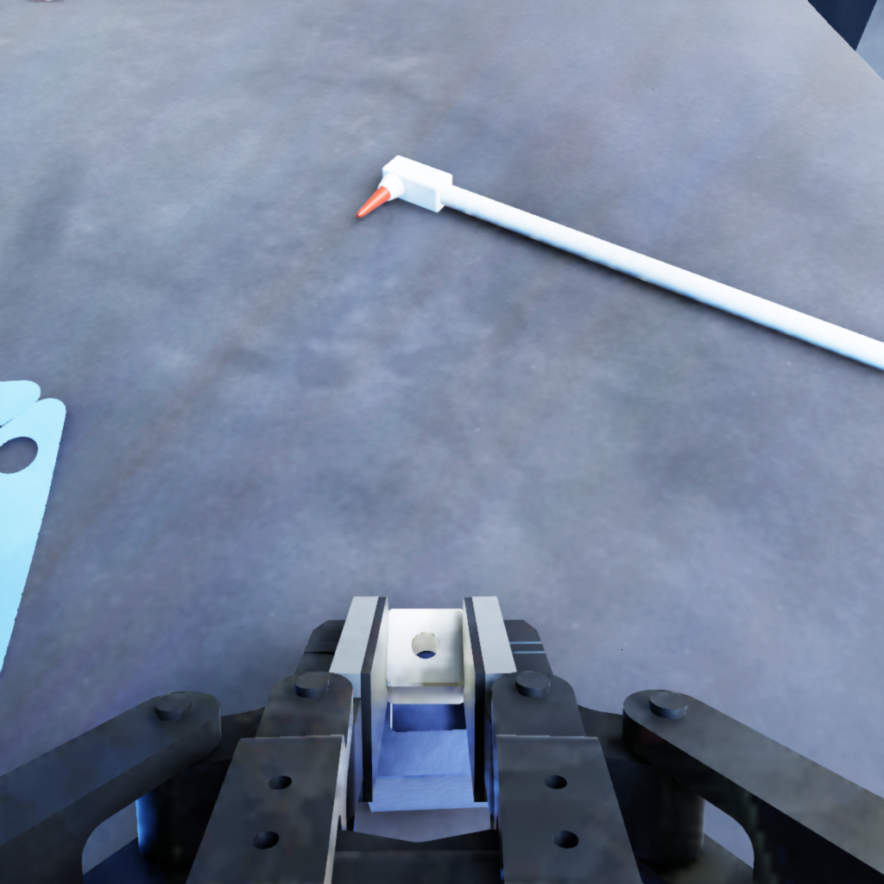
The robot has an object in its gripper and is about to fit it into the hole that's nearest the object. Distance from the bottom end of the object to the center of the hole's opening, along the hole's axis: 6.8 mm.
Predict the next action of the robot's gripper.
Twist the object 2° counterclockwise, as seen from its top. Move the object 2.9 mm toward the camera. Then guide it straight in.
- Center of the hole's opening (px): (429, 690)
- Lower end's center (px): (426, 666)
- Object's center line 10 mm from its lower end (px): (425, 648)
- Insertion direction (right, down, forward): [0.00, 0.61, 0.79]
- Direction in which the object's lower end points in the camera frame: [0.00, 0.60, 0.80]
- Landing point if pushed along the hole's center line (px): (427, 677)
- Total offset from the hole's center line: 3.0 mm
